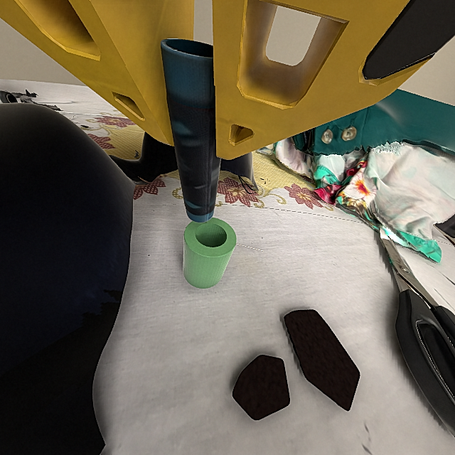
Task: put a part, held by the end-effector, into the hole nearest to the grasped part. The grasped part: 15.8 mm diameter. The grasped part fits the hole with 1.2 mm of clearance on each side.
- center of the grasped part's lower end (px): [200, 211]
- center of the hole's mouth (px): [211, 234]
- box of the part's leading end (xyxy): [186, 201, 213, 222]
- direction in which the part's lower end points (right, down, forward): [-0.14, 0.52, 0.84]
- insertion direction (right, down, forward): [-0.22, 0.69, 0.69]
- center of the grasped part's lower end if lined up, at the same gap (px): [214, 222]
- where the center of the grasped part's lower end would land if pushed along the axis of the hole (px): [198, 223]
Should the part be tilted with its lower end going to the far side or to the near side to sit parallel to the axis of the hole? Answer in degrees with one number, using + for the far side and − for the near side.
-14
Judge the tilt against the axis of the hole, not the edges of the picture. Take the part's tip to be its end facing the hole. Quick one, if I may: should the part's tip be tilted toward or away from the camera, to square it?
Toward
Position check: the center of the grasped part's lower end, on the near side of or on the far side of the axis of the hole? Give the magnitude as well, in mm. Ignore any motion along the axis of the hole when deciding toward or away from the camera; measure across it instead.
7 mm to the far side
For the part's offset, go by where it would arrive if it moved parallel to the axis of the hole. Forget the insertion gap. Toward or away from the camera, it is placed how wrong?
Too far away from the camera
